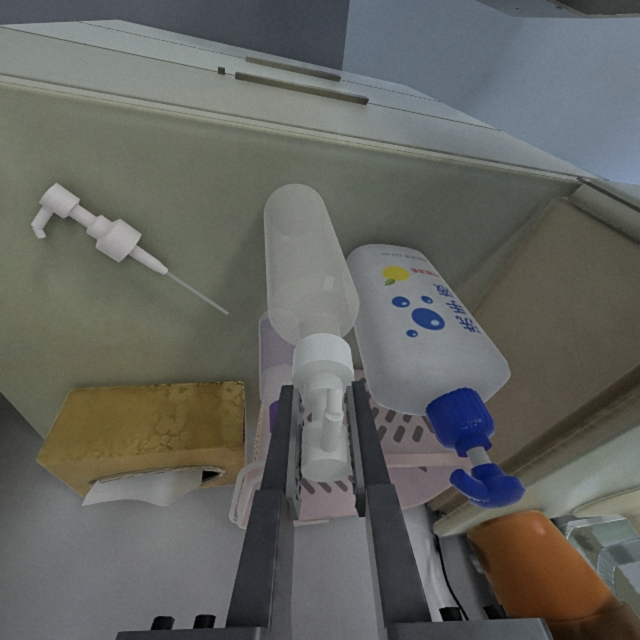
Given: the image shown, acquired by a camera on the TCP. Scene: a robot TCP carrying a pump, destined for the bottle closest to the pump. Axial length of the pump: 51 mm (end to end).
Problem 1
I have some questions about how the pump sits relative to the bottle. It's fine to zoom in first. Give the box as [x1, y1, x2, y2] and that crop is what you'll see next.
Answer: [240, 260, 470, 490]
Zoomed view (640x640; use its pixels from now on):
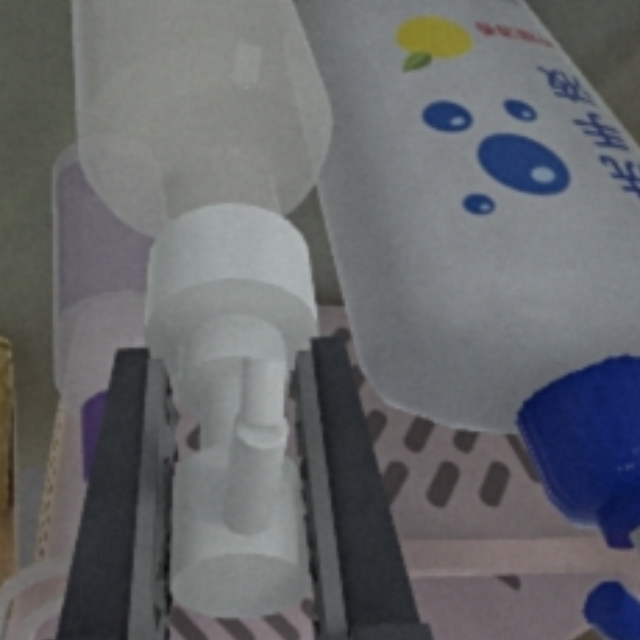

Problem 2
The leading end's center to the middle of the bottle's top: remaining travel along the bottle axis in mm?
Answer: 14 mm

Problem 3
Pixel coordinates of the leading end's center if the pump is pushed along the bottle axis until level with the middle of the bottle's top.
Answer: [215, 196]

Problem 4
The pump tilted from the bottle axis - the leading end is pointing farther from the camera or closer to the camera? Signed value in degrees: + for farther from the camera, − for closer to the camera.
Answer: 8.7

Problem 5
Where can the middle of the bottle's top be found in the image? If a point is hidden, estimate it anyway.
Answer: [217, 194]

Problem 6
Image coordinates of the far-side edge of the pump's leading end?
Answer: [238, 316]

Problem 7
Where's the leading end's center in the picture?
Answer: [228, 261]

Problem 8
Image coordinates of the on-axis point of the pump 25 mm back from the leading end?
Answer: [234, 391]

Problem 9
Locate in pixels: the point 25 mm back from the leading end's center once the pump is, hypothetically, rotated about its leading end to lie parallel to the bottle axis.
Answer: [257, 403]

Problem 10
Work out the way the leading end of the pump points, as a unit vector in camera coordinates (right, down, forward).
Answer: [-0.03, -0.60, 0.80]

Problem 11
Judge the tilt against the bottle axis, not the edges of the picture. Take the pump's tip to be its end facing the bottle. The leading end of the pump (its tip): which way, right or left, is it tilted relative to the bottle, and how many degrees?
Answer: Right, 5.8°

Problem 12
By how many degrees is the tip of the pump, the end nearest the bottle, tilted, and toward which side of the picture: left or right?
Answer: 5.8° to the right

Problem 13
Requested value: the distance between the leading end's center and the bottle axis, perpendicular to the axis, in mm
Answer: 0
